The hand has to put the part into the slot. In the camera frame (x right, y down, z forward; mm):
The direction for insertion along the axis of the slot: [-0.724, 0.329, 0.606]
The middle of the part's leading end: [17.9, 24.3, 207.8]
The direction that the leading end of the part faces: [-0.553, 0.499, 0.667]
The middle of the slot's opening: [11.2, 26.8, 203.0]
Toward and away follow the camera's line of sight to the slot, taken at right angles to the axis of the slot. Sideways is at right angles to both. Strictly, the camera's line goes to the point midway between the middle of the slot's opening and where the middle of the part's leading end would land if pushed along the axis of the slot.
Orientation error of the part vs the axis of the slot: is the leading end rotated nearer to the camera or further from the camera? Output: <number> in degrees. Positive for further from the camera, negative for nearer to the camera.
+8.1

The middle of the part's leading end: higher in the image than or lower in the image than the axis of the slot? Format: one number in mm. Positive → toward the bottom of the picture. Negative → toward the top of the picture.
-1

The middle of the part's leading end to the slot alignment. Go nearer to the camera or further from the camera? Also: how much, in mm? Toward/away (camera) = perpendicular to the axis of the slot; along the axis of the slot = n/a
Nearer, 8 mm

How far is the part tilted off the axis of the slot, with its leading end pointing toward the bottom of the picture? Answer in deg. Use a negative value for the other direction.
+11.8
